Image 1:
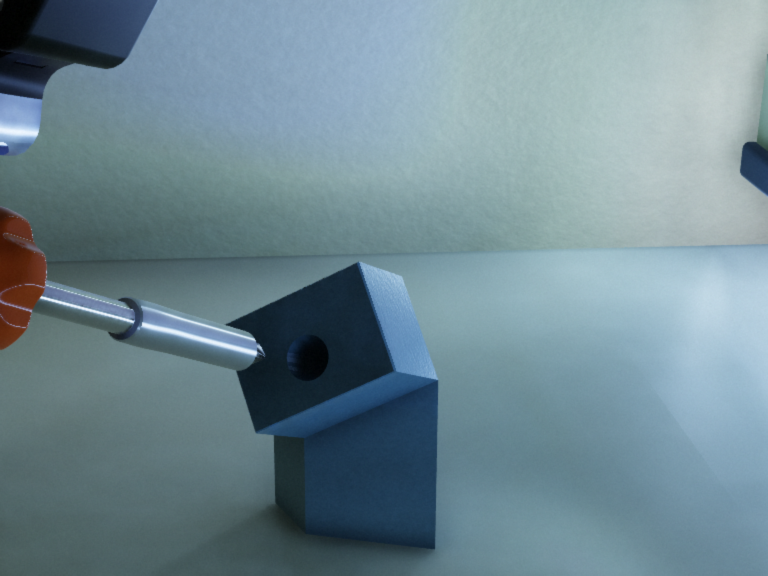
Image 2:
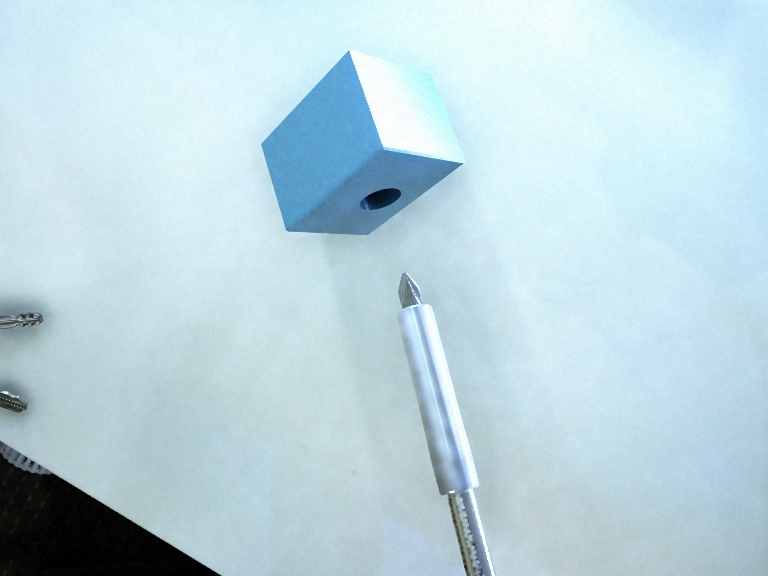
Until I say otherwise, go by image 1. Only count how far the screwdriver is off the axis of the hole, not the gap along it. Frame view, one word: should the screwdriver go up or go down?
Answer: up
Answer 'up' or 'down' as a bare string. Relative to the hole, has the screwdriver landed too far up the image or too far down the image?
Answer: down
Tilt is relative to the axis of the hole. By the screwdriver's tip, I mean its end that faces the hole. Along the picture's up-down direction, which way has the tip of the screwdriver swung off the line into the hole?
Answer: Downward
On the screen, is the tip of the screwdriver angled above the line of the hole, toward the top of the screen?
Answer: No
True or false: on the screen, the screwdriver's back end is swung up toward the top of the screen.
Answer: True
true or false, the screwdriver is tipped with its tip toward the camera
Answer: true
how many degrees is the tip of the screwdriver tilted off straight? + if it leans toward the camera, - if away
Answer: +4°
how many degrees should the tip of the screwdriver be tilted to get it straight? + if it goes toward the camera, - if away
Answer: -4°
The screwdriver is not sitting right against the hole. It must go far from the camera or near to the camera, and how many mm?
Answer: Near to the camera, by 0.6 mm.
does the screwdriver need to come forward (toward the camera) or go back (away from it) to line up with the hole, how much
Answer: forward, 0.6 mm
